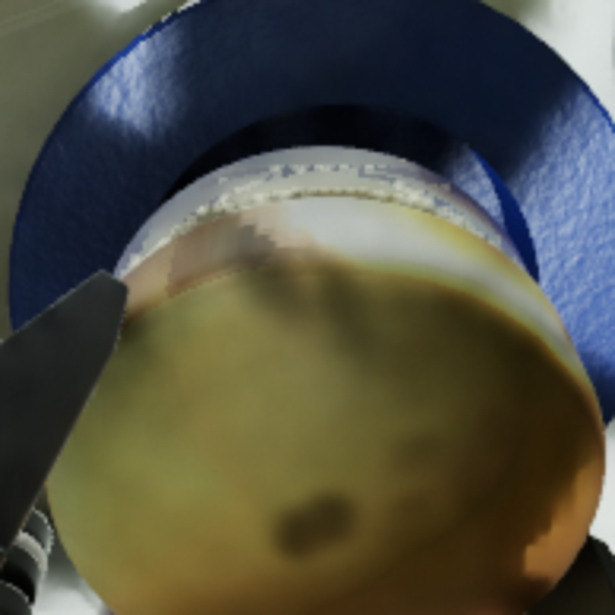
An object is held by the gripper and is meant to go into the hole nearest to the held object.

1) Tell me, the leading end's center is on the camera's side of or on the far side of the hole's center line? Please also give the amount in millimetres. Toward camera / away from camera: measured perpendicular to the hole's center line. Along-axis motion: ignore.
1.1 mm to the camera's side

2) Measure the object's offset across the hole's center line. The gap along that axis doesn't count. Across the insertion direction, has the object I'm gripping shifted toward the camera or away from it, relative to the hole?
It has shifted toward the camera.

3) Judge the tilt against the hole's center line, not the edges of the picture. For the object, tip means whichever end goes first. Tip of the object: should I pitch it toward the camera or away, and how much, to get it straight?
Away, 9°

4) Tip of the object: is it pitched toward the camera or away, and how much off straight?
Toward, 9°

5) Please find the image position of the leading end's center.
(320, 349)

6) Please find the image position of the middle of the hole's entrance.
(338, 309)

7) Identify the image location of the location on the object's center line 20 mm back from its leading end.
(324, 424)

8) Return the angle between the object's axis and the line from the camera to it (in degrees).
31

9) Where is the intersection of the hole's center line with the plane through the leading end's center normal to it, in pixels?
(348, 350)

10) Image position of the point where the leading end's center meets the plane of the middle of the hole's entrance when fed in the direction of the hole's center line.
(313, 308)
